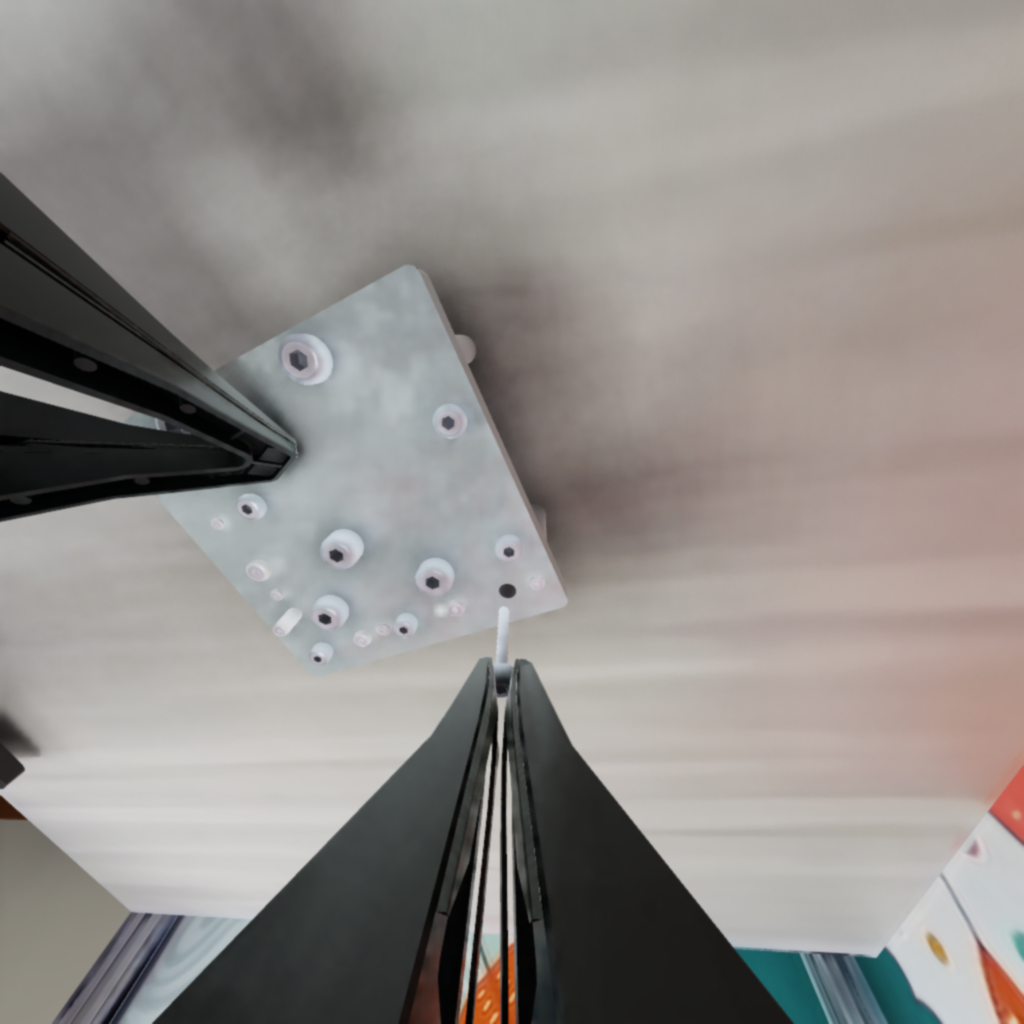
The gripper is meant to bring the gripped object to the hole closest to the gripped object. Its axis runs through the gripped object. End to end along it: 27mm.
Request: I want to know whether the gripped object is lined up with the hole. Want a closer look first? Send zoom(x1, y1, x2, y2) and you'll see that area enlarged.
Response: zoom(410, 510, 590, 690)
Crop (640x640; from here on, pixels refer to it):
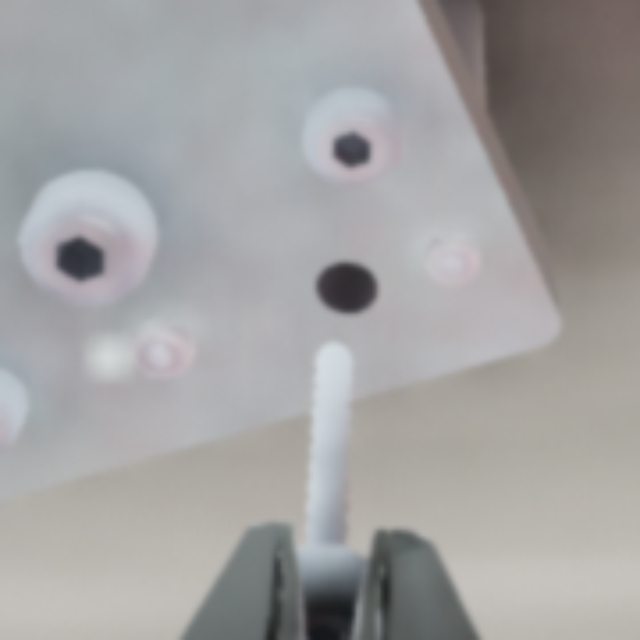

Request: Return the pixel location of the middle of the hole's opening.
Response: (347, 288)

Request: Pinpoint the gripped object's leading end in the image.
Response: (334, 354)

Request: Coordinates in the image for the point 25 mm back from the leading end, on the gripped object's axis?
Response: (323, 609)

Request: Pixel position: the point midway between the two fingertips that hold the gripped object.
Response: (323, 608)

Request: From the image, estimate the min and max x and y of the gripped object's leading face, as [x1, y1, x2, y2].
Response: [315, 340, 353, 368]

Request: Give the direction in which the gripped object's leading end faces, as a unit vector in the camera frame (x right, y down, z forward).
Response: [0.01, -0.50, 0.87]

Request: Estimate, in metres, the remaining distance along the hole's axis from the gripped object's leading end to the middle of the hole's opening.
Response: 0.0152 m

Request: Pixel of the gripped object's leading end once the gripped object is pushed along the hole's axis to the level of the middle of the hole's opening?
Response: (347, 252)

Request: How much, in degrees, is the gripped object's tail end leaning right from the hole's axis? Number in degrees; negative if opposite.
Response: 3.4

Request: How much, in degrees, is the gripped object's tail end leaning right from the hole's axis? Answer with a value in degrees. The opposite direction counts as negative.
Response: 3.4

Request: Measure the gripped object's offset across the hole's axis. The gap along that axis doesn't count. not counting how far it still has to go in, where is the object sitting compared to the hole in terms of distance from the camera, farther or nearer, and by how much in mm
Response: nearer, 4.3 mm

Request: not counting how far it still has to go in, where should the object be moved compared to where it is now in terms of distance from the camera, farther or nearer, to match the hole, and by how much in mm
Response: farther, 4.3 mm

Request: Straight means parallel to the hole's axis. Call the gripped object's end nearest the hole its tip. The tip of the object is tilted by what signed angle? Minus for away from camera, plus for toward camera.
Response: +4.6°

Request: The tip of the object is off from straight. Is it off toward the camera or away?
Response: toward
